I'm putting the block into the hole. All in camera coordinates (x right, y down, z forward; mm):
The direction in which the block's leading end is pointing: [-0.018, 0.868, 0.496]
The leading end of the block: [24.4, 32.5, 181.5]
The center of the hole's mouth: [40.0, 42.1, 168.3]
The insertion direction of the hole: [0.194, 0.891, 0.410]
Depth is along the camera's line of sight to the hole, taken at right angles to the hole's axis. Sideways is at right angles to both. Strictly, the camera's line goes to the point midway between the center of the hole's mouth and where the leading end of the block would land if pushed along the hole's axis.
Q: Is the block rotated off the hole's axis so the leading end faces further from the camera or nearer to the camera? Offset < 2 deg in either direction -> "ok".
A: further
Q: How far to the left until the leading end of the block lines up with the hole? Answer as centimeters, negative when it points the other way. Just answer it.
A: -1.59
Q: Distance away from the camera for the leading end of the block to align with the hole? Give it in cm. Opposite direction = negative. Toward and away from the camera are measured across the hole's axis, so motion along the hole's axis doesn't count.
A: -1.48
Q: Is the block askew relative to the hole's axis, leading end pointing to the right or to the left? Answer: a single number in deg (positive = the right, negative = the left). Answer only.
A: -12.5
